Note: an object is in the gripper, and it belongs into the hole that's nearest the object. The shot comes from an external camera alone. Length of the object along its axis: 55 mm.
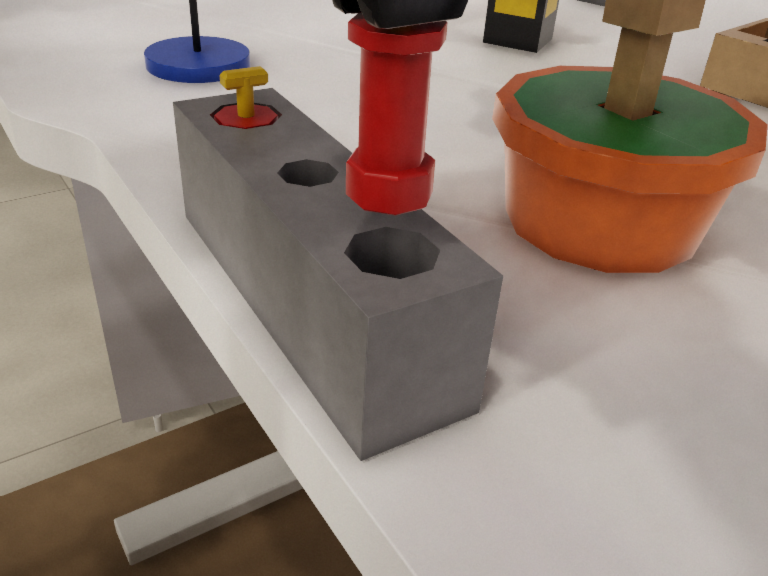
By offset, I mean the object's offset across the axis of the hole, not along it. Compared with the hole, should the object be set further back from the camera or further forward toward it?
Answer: Further forward
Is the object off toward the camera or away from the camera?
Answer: away from the camera
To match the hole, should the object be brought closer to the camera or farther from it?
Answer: Closer
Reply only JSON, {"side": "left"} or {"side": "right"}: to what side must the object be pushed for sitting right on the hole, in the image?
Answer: {"side": "right"}
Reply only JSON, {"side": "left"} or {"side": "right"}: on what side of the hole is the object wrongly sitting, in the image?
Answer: {"side": "left"}
